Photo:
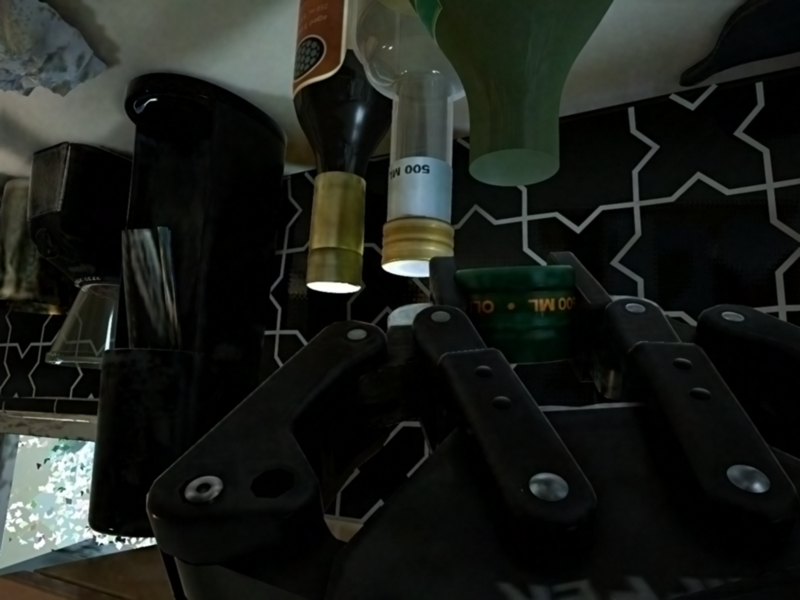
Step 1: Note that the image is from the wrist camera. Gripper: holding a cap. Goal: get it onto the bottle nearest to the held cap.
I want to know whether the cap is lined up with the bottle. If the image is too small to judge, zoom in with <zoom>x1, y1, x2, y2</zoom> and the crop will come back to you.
<zoom>350, 20, 680, 350</zoom>
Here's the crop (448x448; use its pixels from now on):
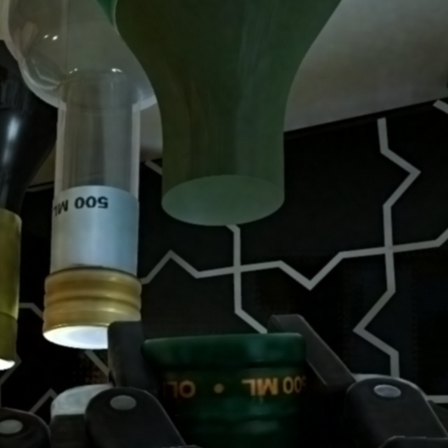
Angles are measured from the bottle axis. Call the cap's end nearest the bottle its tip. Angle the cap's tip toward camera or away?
away
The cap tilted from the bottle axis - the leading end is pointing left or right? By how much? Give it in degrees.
2 deg left
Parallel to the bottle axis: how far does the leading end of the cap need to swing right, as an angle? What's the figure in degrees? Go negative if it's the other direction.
2
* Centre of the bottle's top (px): [222, 202]
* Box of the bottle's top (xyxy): [161, 174, 285, 225]
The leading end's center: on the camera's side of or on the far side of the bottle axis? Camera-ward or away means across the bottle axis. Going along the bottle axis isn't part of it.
Camera's side
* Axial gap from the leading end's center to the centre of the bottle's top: 31.2 mm
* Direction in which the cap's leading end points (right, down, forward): [-0.04, -1.00, -0.02]
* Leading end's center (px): [221, 337]
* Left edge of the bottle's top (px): [161, 204]
